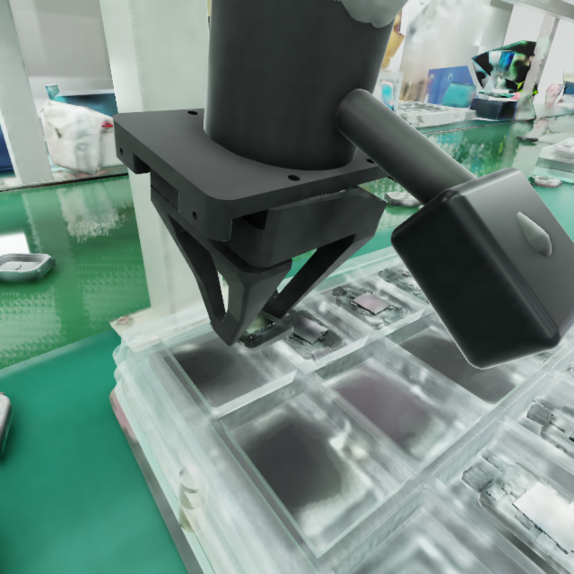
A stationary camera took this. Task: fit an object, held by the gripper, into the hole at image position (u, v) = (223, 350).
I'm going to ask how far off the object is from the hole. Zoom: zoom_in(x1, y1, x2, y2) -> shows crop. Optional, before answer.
zoom_in(90, 190, 420, 520)
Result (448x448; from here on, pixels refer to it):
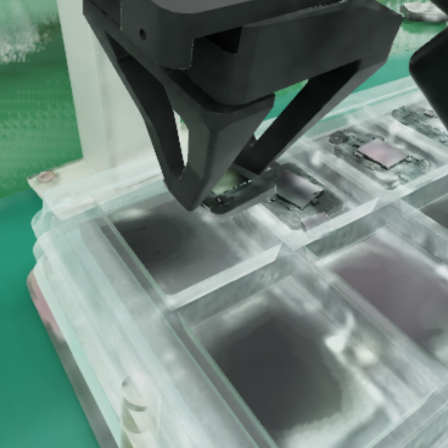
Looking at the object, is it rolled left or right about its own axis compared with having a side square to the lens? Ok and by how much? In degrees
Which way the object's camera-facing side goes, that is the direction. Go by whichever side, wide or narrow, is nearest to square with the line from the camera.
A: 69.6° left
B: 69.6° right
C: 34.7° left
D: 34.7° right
D
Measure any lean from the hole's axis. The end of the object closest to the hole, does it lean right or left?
It leans right.
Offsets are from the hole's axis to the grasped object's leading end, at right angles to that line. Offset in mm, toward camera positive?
-11 mm
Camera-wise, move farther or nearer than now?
Nearer
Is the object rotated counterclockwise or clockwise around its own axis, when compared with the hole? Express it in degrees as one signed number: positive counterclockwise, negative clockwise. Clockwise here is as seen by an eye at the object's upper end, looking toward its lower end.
+5.9
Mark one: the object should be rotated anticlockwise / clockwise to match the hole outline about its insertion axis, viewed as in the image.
clockwise
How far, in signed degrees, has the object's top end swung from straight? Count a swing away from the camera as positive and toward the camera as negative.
+5.4°
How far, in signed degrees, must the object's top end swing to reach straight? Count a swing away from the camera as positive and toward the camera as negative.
-5.4°
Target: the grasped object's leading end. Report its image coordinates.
(219, 189)
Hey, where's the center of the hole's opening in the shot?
(181, 217)
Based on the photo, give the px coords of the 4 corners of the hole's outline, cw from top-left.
(90, 194), (192, 160), (281, 242), (166, 297)
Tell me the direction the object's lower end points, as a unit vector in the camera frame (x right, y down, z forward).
[0.05, 0.91, 0.42]
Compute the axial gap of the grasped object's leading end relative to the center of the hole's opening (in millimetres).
4 mm
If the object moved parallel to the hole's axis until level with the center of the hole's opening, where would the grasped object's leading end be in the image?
(219, 197)
